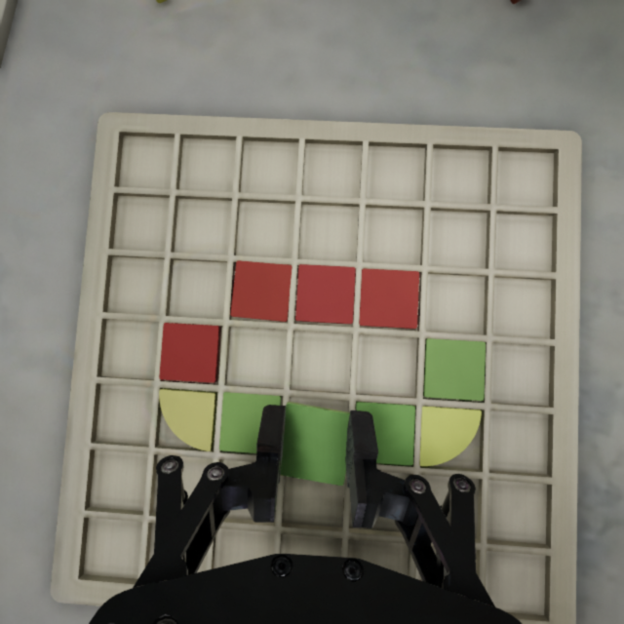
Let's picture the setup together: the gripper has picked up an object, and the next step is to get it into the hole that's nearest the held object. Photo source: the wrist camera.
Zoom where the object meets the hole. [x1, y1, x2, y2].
[250, 370, 400, 520]
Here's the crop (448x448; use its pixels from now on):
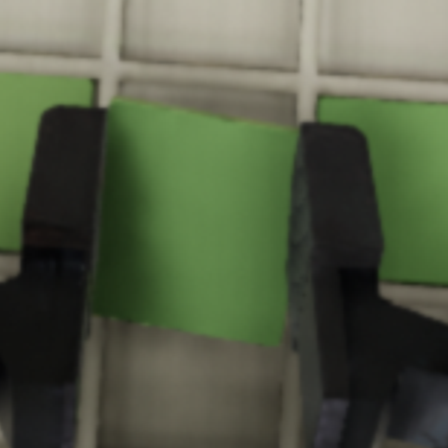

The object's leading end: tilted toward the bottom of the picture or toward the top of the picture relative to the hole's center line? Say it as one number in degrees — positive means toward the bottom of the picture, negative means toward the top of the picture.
1

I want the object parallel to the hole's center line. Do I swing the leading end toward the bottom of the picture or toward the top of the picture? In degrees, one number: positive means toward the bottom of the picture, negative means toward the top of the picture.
-1

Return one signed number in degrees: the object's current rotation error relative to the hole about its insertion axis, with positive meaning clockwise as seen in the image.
7

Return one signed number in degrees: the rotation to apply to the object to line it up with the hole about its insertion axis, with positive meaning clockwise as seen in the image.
-7

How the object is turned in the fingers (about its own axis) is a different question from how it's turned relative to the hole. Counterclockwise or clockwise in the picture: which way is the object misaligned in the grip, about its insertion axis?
clockwise

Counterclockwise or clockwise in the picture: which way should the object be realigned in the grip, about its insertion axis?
counterclockwise

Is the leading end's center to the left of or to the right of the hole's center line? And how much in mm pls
1 mm left

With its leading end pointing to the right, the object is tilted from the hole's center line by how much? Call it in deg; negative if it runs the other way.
-4

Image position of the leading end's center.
[193, 215]

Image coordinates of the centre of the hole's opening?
[202, 177]

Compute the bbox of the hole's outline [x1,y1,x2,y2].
[106, 79, 298, 277]

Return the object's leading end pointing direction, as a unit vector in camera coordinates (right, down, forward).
[-0.03, 0.07, 1.00]

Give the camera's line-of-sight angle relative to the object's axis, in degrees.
15

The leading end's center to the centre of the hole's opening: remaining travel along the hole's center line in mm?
Can't tell exactly from nearly end-on: probably 23 to 41 mm. A side view would help.

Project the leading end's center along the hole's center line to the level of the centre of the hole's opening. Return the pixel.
[198, 167]
